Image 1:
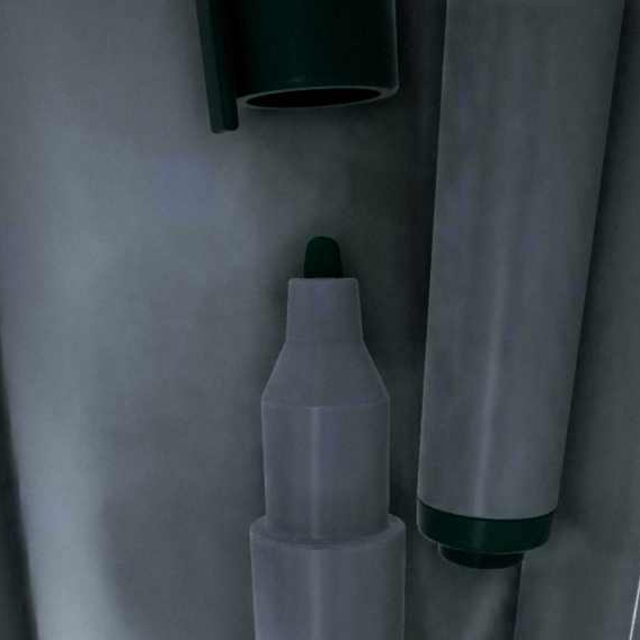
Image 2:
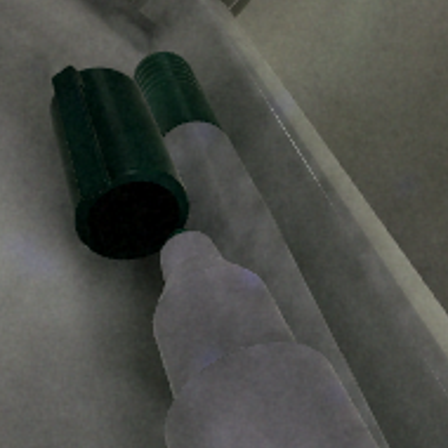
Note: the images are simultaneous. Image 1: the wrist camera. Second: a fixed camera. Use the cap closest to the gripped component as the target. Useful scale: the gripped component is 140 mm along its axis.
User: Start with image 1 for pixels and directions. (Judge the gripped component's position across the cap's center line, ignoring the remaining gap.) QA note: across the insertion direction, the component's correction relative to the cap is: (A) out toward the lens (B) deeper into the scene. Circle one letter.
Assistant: B
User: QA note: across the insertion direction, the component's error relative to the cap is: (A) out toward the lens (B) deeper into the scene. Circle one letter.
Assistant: A
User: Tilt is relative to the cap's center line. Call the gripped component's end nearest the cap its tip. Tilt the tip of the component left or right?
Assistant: Left
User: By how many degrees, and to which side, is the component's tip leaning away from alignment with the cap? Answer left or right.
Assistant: 4 degrees, right
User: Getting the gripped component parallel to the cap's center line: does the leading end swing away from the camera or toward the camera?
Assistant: Toward
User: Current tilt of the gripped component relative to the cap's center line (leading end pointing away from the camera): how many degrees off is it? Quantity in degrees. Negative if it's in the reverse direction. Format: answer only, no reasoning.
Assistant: 5
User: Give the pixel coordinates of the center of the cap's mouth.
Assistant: (313, 98)
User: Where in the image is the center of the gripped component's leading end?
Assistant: (322, 236)
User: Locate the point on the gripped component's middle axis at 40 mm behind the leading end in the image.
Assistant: (329, 607)
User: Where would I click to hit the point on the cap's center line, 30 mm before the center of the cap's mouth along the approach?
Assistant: (336, 390)
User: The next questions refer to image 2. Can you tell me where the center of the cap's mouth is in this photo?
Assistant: (134, 218)
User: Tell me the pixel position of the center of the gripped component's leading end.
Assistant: (179, 235)
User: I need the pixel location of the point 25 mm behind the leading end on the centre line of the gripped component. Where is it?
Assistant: (236, 370)
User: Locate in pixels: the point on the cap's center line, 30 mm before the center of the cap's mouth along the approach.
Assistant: (186, 374)
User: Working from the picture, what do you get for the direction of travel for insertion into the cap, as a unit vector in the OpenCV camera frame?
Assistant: [-0.35, -0.61, 0.70]
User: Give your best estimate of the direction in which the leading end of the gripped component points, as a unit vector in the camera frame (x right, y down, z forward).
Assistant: [-0.35, -0.53, 0.77]
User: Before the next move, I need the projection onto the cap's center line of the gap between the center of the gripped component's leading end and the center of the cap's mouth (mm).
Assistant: 13 mm
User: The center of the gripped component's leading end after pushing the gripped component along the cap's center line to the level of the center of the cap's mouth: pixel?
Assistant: (156, 178)
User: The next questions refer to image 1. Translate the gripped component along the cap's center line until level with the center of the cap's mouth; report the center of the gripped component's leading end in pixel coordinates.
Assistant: (310, 88)
